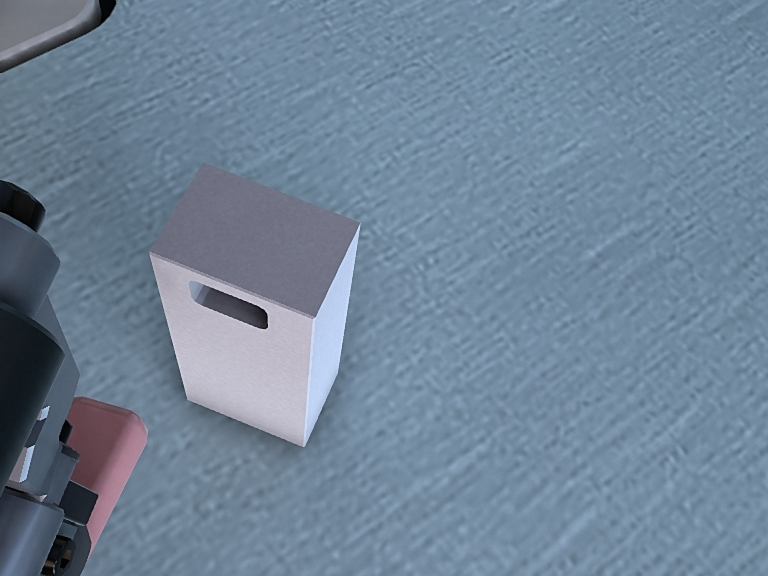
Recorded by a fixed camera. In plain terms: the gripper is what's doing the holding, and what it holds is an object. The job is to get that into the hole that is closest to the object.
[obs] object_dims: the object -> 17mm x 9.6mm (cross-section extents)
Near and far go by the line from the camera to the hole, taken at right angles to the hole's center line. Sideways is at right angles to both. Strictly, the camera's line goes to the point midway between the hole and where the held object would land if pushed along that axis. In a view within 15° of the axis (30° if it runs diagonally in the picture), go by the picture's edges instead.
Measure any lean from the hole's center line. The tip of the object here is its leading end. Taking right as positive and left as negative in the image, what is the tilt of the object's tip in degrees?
-1.6°
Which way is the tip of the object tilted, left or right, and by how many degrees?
Left, 1.6 degrees
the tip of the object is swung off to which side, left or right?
left
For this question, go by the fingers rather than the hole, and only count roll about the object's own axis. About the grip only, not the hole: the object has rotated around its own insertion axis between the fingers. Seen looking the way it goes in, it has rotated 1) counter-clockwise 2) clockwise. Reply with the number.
1
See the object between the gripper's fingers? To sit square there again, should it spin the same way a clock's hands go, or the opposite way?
It should spin the same way as a clock's hands, by 2.2°.
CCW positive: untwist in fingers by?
-2.2°
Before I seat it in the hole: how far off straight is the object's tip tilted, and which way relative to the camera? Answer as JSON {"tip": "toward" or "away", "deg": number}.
{"tip": "away", "deg": 4.5}
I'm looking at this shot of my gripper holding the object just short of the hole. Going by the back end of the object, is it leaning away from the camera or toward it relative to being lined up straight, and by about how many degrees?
Toward the camera, 4.5°
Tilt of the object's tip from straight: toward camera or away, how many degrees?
Away, 4.5°
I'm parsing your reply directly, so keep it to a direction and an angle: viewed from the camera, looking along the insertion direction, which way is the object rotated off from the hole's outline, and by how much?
counterclockwise 9.3°
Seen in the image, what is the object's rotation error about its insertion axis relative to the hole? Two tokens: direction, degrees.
anticlockwise 9.3
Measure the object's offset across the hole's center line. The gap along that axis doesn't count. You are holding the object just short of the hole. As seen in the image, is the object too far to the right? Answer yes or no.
No
